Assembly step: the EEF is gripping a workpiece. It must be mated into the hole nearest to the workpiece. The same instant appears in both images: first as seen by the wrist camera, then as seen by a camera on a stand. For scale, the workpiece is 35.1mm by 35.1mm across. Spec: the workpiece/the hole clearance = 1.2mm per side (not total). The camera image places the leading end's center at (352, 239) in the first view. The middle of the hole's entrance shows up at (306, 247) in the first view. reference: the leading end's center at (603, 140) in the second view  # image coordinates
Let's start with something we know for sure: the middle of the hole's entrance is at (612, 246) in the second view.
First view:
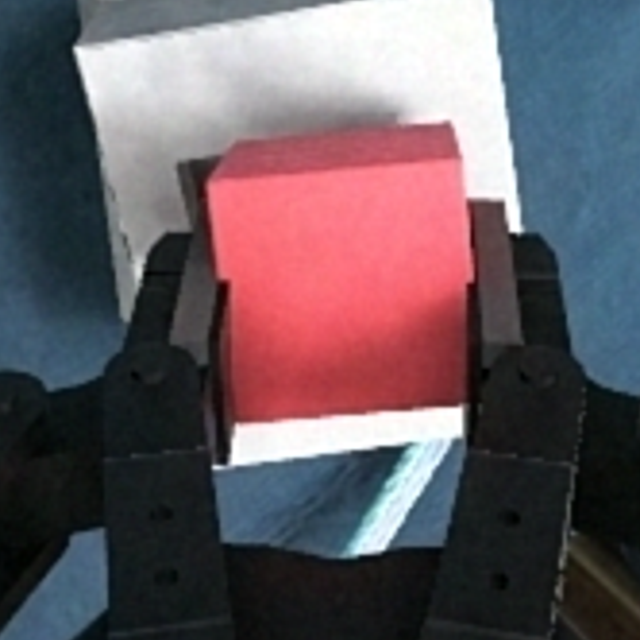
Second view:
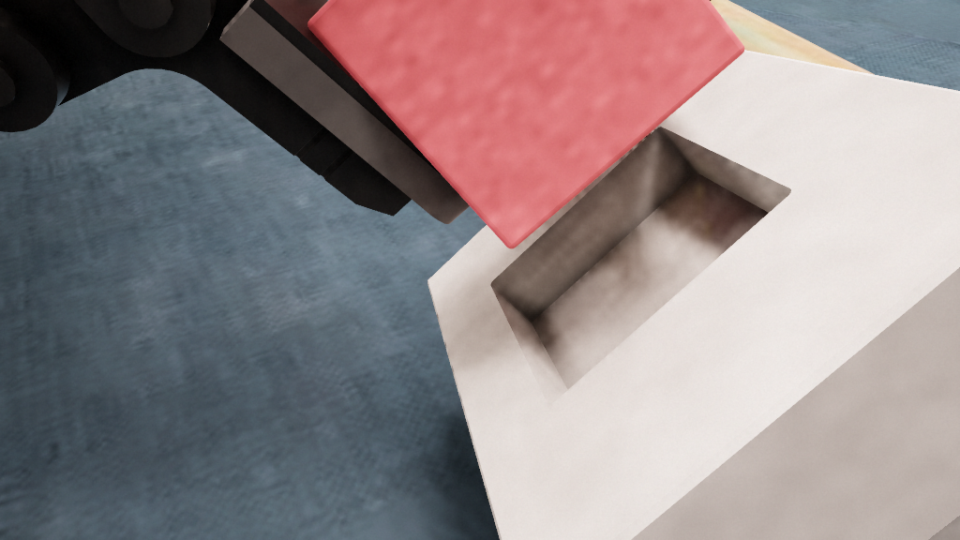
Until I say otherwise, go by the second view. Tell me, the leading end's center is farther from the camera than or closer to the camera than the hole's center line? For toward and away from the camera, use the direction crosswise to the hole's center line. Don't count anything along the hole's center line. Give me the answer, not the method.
farther
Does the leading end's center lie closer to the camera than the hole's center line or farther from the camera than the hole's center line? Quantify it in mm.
farther, 5.7 mm
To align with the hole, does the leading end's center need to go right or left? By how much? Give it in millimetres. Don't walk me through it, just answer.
left, 8.7 mm
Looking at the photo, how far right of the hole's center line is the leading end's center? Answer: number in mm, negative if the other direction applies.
+8.7
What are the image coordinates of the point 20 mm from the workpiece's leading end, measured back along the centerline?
(509, 28)
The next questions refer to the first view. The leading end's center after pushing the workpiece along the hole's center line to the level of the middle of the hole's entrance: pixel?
(354, 212)
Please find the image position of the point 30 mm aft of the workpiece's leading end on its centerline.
(347, 285)
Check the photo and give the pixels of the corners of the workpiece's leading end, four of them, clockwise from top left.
(232, 141), (452, 120), (470, 334), (257, 353)
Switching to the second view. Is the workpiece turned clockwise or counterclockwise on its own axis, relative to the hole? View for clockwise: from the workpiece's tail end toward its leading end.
clockwise
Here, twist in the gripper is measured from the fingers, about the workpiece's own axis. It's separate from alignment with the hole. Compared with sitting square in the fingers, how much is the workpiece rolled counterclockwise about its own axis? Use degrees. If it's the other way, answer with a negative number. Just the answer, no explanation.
+6
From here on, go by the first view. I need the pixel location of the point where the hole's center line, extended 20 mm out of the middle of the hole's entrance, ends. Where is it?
(300, 302)
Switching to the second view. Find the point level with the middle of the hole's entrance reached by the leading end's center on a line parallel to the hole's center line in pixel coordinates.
(646, 191)
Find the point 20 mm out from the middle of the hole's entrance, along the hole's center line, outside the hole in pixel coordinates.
(520, 146)
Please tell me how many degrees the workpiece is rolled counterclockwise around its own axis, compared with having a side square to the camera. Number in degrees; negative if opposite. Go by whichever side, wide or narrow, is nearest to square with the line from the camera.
+3
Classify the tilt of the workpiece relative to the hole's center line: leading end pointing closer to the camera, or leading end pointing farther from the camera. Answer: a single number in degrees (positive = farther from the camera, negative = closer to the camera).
-13
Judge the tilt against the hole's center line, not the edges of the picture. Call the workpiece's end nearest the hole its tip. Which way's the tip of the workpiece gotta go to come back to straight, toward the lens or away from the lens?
Away
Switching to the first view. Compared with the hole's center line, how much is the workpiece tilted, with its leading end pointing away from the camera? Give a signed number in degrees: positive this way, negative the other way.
+13
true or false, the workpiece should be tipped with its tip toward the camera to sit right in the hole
true
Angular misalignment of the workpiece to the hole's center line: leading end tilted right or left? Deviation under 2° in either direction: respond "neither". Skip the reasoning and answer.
neither
